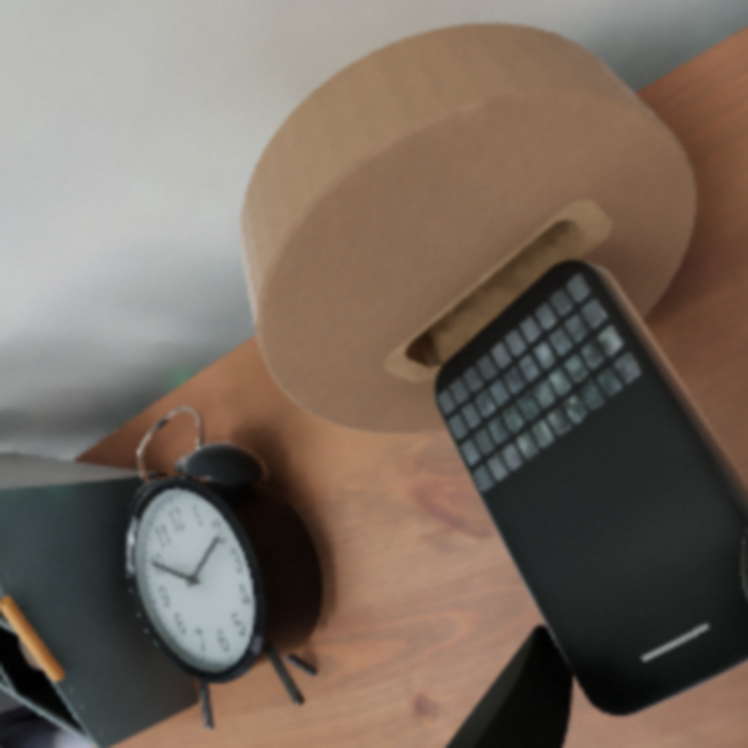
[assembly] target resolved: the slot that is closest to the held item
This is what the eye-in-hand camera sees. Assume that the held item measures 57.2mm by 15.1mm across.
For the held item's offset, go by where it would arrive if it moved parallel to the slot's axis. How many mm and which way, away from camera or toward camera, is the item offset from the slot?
2.1 mm toward the camera.

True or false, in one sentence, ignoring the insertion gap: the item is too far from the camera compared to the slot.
False, it is not too far from the camera.

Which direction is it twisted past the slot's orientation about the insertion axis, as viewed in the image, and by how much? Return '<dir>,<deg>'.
counterclockwise,10
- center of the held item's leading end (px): (506, 318)

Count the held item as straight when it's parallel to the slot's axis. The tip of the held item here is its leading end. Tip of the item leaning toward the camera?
Yes

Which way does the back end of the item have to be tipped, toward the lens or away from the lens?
Toward the lens
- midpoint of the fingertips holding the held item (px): (663, 590)
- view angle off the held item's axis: 64°
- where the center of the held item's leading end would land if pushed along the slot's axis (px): (493, 294)
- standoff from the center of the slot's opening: 8.9 mm
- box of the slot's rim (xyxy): [405, 220, 588, 367]
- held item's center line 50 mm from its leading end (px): (601, 488)
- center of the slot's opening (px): (496, 298)
